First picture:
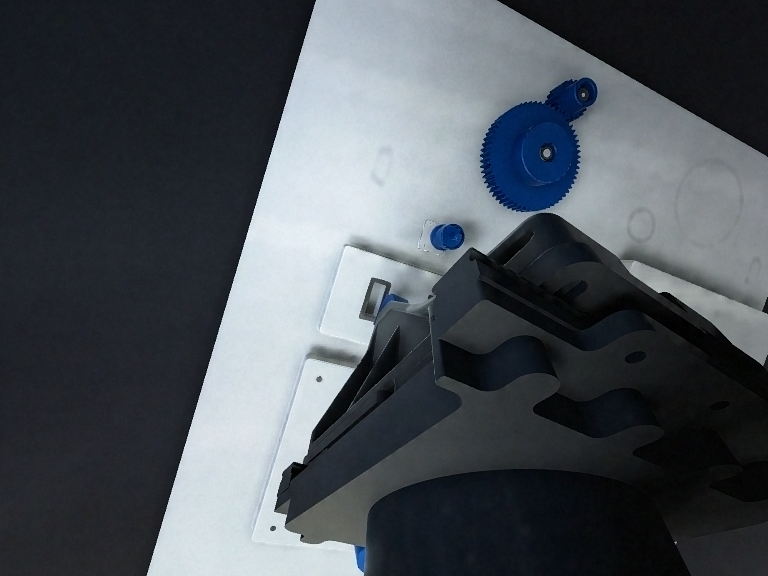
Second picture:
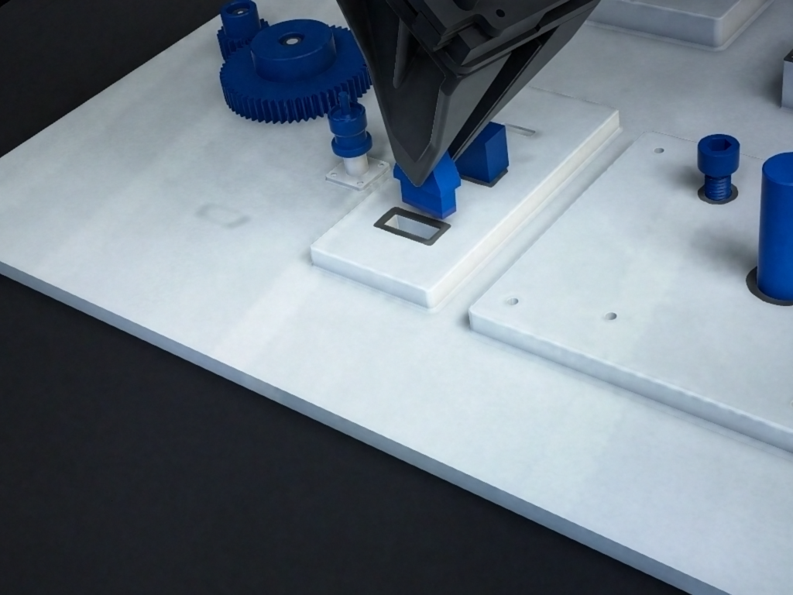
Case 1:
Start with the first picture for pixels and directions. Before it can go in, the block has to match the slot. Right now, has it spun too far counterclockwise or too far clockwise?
clockwise
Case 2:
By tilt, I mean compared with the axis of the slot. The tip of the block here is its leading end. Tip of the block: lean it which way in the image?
Right
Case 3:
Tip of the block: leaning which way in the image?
Left
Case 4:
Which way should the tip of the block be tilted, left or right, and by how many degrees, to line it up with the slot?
Right, 4 degrees
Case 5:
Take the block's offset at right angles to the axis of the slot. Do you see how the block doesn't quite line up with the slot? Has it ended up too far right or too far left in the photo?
It's ended up too far right.
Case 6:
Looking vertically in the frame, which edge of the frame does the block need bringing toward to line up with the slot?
The top edge
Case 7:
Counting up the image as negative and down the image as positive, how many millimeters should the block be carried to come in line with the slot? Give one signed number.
-5.3 mm
